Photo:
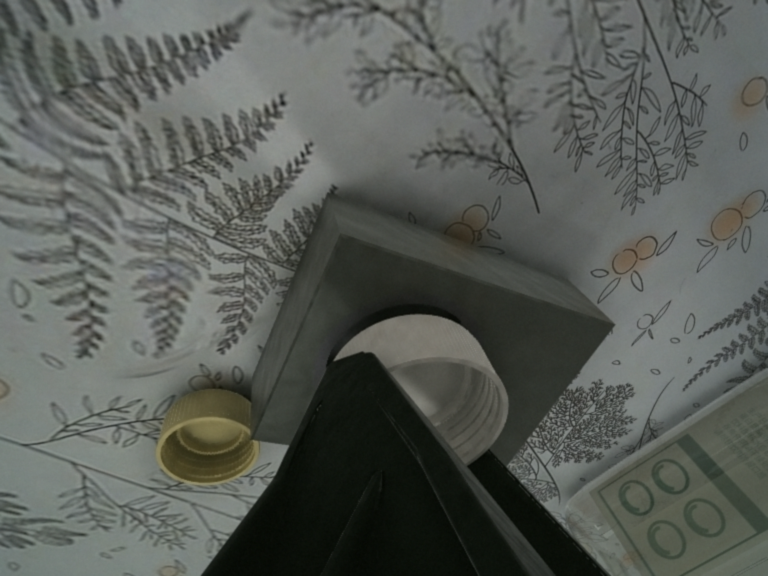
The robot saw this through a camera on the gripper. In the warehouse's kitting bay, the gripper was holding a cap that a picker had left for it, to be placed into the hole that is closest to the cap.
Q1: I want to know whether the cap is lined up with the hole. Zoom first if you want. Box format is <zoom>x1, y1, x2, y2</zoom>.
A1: <zoom>210, 200, 520, 510</zoom>
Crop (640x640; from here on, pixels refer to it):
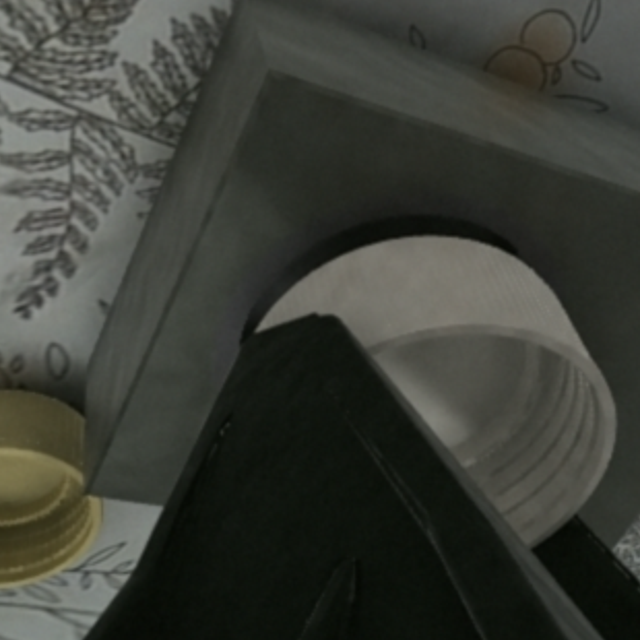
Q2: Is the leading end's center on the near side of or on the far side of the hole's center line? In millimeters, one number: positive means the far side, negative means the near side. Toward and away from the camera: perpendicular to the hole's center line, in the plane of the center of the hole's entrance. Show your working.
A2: Leading end at (403, 364), hole at (395, 346)
Gap along the axis ≈ 8.6 mm
Pushed straight in, it lands at (386, 320)
Its miss has a component of 27.8 px to the near side
Scale that way ≈ 5.8 px/mm
Offset = 27.8 / 5.8 = 4.8 mm
=> -4.8
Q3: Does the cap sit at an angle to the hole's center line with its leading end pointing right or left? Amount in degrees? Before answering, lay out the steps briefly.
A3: Leading end at (403, 364)
10 mm back along its center line: (422, 425)
If it were straight, that would be at (424, 424)
The difference has a component of 2.6 px left
At about 8.91 px/mm, that's 2.6 / 8.91 = 0.3 mm
Its rear end leans asin(0.3 / 10) = 2° that way, so its leading end points right
=> 2° right
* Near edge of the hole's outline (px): (351, 226)
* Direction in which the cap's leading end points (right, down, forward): [-0.18, -0.53, 0.83]
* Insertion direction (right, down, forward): [-0.21, -0.51, 0.83]
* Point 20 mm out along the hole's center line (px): (436, 460)
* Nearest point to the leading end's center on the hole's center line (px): (411, 392)
